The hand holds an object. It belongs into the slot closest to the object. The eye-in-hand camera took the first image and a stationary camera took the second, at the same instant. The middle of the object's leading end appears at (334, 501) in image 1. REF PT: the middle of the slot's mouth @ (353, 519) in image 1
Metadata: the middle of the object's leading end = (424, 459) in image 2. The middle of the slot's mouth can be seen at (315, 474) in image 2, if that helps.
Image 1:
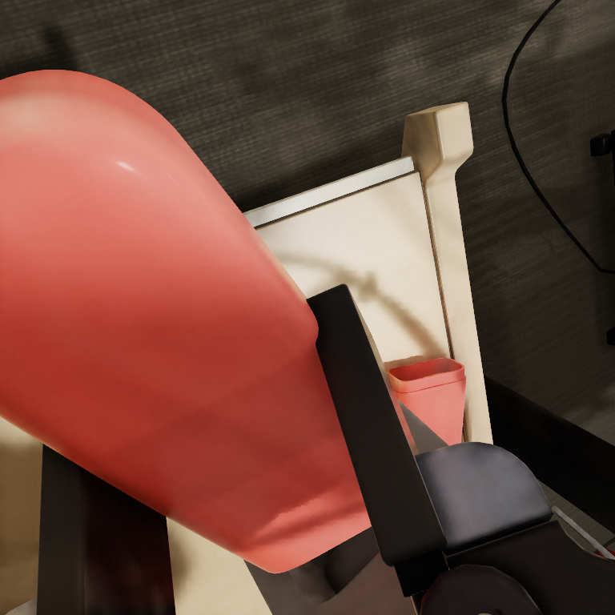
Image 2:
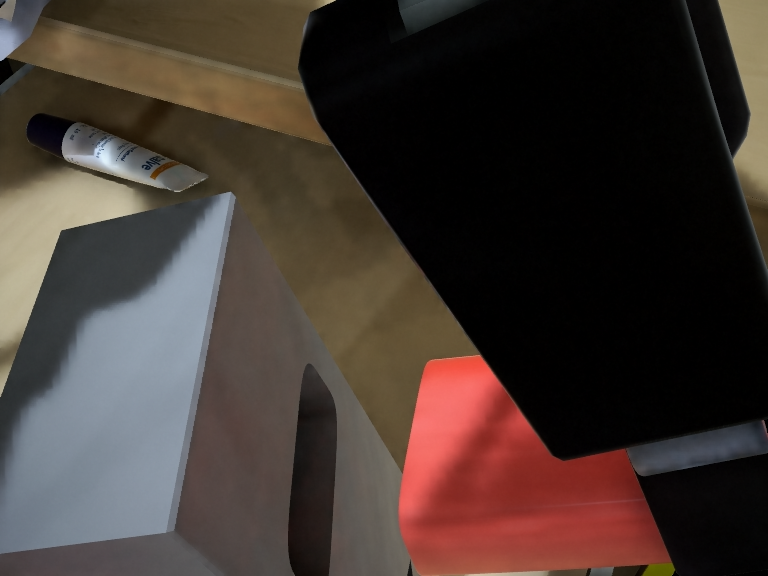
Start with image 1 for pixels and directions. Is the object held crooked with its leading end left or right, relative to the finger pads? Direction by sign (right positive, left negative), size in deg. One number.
+2
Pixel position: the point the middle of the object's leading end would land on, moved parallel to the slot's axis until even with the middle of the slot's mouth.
(368, 525)
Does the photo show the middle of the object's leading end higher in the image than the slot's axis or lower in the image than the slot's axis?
Lower
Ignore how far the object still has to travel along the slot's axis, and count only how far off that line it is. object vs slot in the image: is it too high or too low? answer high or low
low
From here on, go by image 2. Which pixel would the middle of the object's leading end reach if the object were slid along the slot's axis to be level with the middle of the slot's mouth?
(307, 476)
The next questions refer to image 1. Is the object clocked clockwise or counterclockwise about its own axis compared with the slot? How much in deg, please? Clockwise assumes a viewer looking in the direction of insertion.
Clockwise, 14 degrees
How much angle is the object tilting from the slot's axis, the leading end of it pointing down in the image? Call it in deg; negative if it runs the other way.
+2
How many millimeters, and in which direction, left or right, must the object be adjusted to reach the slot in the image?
4 mm, left
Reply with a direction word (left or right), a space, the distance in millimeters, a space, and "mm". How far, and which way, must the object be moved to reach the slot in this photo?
left 4 mm
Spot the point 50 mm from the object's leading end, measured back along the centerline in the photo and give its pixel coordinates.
(234, 409)
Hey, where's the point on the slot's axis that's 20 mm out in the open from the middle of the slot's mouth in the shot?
(324, 500)
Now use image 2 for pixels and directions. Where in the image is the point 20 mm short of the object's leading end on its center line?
(527, 451)
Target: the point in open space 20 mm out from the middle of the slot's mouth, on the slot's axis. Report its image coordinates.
(409, 461)
